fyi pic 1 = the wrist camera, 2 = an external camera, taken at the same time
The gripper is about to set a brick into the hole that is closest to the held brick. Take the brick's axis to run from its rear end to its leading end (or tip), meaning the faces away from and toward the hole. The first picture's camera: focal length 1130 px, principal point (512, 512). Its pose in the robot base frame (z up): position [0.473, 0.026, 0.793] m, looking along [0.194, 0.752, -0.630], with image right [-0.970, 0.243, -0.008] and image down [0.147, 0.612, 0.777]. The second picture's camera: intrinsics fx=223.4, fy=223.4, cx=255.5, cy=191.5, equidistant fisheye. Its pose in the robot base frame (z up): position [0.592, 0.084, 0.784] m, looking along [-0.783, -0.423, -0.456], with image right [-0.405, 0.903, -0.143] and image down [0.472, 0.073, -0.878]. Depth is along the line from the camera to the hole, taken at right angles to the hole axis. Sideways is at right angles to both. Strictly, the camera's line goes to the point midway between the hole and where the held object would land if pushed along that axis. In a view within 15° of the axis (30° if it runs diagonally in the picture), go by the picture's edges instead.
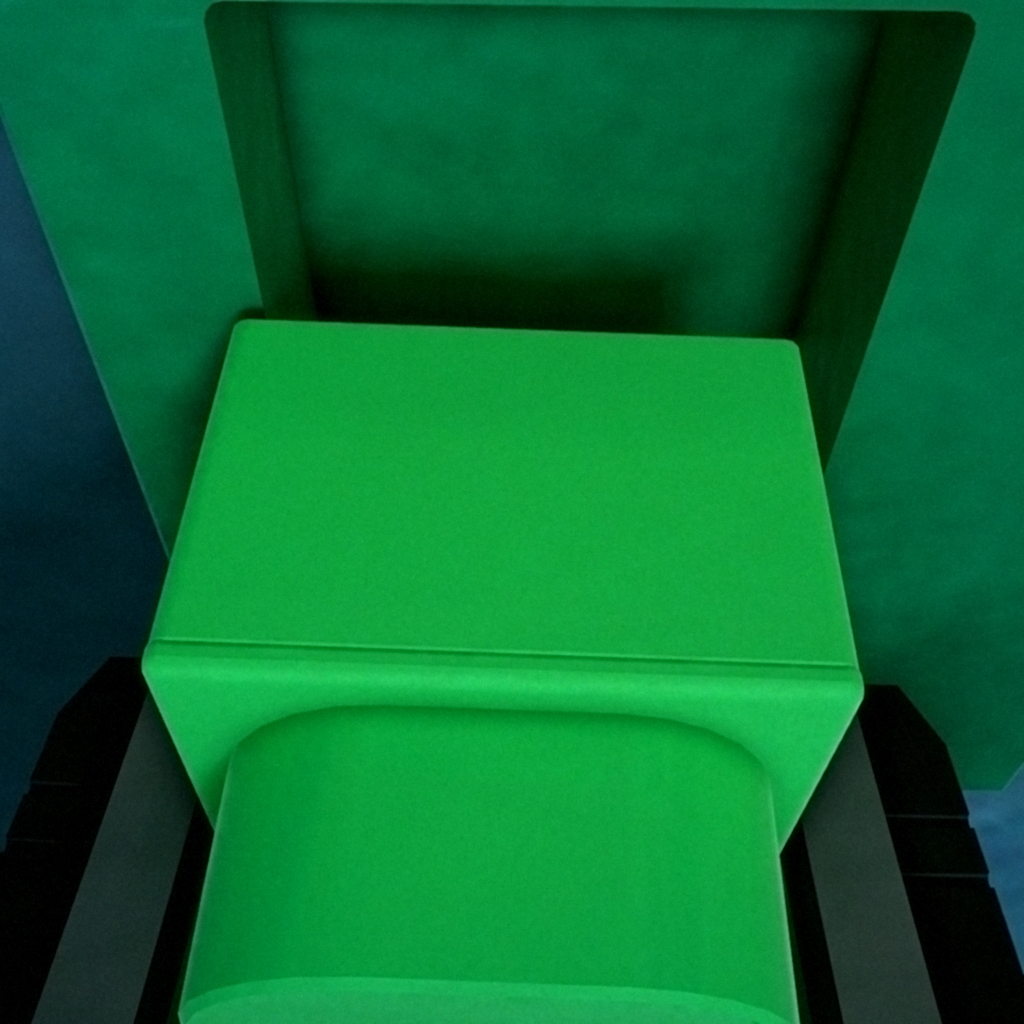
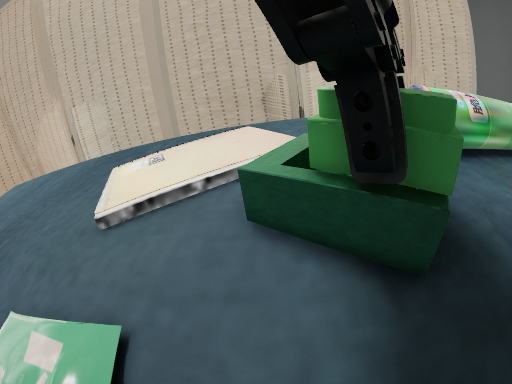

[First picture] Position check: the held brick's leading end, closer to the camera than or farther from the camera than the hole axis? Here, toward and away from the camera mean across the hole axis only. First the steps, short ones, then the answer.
The first picture: leading end at (505, 635), hole at (559, 487)
The second picture: leading end at (384, 165), hole at (354, 161)
Let g be the gap along the axis, d the offset away from the first picture's camera, and s the offset to the right in the first picture
s ≈ -3.9 mm
In the first picture it looks 11.4 mm out along the axis: 0.76 g + 0.65 d + 0.02 s = 11.4
In the second picture it looks 14.4 mm across the axis (right is positive): 0.97 d + 0.23 s = 14.4
Solving: g = 1.6 mm, d = 15.8 mm
Answer: farther
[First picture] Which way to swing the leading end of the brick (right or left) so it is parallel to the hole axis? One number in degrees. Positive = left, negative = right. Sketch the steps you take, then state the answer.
Leading end at (505, 635)
20 mm back along its center line: (495, 888)
If it were straight, that would be at (502, 888)
The difference has a component of 6.3 px left
At about 14.95 px/mm, that's 6.3 / 14.95 = 0.4 mm
Its rear end leans asin(0.4 / 20) = 1° that way, so its leading end points right
Answer: 1
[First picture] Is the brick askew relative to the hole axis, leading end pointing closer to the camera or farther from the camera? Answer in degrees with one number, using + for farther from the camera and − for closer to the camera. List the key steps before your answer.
If it were straight, the brick would be seen about 57° from end-on
It's seen about 58° from end-on
Its rear end leans 58 - 57 = 1° farther from the camera, so its leading end points closer to the camera
Answer: -1
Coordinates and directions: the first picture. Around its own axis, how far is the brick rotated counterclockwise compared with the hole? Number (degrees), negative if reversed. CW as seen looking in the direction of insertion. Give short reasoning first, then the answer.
Across its leading end, its midline runs from (300, 627) to (710, 643)
Matched to the hole, that would run from (301, 629) to (711, 641)
So it's rolled about 1° clockwise
Answer: -1
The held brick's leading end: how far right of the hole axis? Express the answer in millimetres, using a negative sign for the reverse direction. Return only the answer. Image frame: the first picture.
-3.9
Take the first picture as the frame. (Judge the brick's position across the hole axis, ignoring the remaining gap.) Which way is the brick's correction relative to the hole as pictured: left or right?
Right
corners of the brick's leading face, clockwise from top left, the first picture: (230, 316), (802, 338), (659, 813), (339, 801)
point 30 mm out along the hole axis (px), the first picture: (569, 934)
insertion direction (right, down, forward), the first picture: [0.01, -0.78, 0.63]
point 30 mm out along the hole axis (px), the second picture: (353, 101)
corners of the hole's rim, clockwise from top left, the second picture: (280, 164), (310, 145), (420, 160), (419, 189)
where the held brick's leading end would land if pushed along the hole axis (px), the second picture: (383, 169)
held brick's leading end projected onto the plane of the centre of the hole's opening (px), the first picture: (506, 617)
